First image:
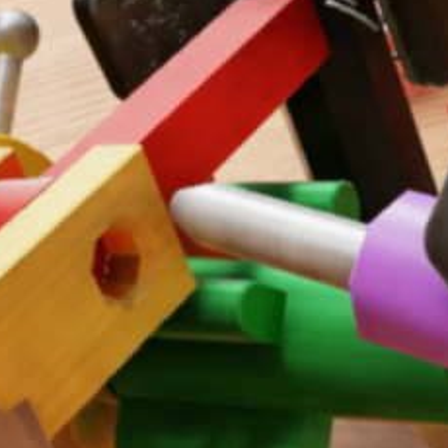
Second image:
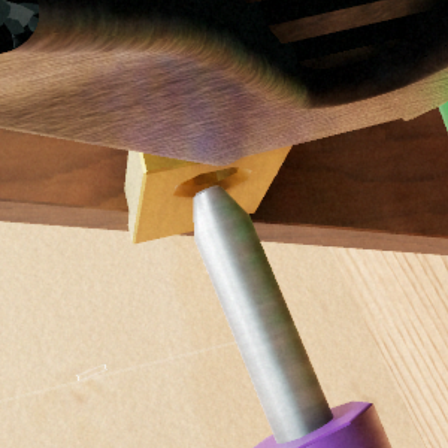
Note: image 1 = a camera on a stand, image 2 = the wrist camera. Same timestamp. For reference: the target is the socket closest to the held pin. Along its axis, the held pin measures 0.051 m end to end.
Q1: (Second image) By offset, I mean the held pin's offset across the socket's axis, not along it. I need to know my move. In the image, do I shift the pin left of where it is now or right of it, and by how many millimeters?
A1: Right of it, 1 mm
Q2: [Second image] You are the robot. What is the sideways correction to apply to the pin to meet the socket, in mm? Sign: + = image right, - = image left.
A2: +1 mm
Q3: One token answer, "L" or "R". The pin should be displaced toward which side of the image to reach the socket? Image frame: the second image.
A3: R
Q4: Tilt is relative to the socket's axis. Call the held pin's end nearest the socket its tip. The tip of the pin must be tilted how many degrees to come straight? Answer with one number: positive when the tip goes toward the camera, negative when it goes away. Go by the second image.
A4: -10°
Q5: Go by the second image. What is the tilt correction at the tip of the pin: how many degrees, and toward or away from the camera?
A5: 10° away from the camera
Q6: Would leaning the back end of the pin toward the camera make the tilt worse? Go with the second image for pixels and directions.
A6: No
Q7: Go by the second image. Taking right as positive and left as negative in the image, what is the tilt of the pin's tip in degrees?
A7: -8°
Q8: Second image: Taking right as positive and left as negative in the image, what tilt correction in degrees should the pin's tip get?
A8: 8°
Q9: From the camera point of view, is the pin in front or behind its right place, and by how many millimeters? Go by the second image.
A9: In front, 7 mm
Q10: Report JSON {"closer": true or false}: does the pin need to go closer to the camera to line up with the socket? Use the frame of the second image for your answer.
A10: {"closer": false}
